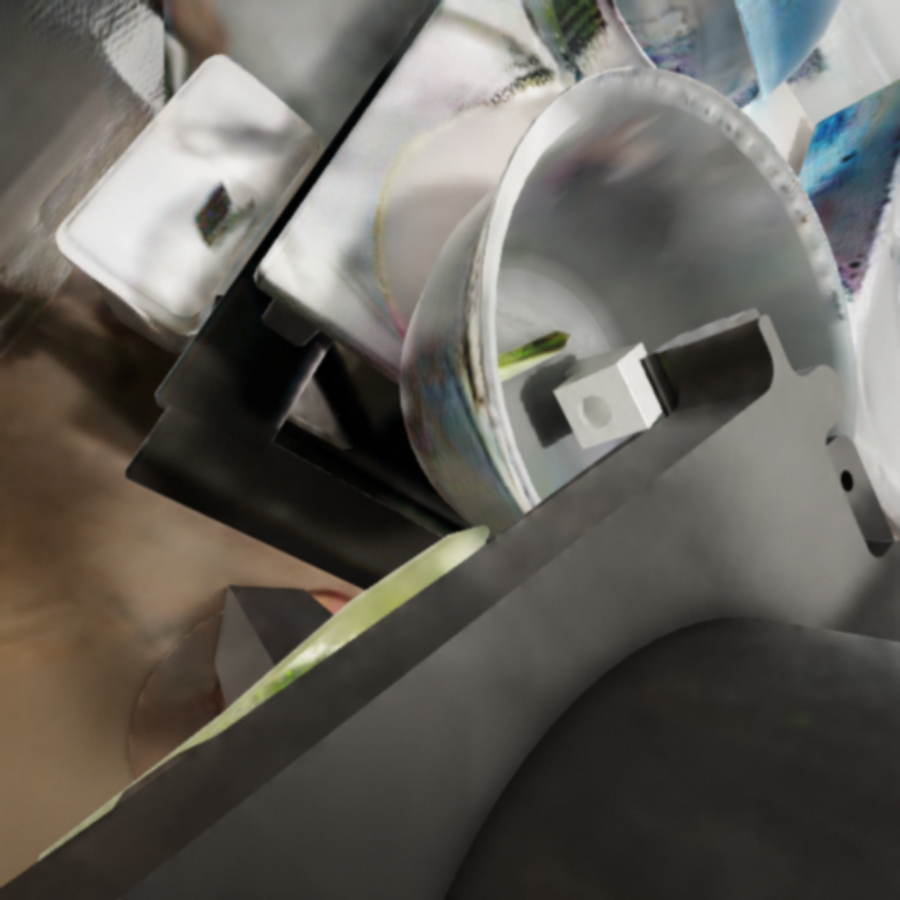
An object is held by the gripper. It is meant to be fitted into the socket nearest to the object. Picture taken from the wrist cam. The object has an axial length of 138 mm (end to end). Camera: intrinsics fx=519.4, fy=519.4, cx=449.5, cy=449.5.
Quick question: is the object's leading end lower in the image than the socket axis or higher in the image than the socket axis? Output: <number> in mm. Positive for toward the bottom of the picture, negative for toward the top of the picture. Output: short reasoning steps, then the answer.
Leading end at [485, 529], socket at [594, 412]
Gap along the axis ≈ 117.8 mm
Pushed straight in, it lands at [602, 414]
Its miss has a component of 0.2 px toward the bottom of the picture
Scale that way ≈ 1.77 px/mm
Offset = 0.2 / 1.77 = 0.1 mm
Answer: 0.1
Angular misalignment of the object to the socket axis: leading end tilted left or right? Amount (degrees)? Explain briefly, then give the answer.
Leading end at [485, 529]
30 mm back along its center line: [430, 577]
If it were straight, that would be at [435, 578]
The difference has a component of 5.6 px left
At about 2.87 px/mm, that's 5.6 / 2.87 = 2.0 mm
Its rear end leans asin(2.0 / 30) = 4° that way, so its leading end points right
Answer: 4° right
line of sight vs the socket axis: 29°
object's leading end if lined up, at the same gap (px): [475, 525]
